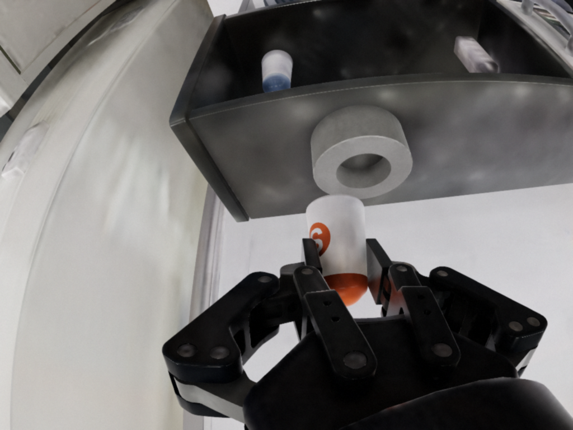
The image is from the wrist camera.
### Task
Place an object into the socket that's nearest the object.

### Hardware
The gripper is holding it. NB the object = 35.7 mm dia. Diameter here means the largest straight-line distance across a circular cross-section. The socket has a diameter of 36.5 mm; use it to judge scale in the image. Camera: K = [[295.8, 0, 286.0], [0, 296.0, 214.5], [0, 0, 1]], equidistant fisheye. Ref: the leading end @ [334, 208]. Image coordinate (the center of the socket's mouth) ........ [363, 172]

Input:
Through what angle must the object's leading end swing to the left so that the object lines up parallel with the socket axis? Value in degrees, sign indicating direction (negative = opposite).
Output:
0

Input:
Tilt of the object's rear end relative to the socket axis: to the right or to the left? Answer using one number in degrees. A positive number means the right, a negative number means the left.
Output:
0

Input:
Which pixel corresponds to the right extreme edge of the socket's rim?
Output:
[391, 168]

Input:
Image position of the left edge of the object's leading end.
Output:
[306, 212]

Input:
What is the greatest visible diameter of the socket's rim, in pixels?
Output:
56

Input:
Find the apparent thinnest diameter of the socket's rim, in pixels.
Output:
34

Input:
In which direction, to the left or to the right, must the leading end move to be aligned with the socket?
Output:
Right

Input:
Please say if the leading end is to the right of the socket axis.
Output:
No

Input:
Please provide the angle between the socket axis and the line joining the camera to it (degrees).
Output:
53

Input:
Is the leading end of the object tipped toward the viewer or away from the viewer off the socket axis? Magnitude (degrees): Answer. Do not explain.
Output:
1° toward

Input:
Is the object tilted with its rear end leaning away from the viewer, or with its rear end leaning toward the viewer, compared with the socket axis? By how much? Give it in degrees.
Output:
1° away

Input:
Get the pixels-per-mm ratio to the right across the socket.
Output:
1.5

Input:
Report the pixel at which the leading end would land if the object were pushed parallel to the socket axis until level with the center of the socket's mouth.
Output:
[331, 177]

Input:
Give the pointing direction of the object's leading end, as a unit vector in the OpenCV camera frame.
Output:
[-0.01, -0.88, 0.48]

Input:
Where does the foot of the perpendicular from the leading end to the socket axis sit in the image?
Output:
[369, 203]

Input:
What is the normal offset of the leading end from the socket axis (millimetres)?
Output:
21.4

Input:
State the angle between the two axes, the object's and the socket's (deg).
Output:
1
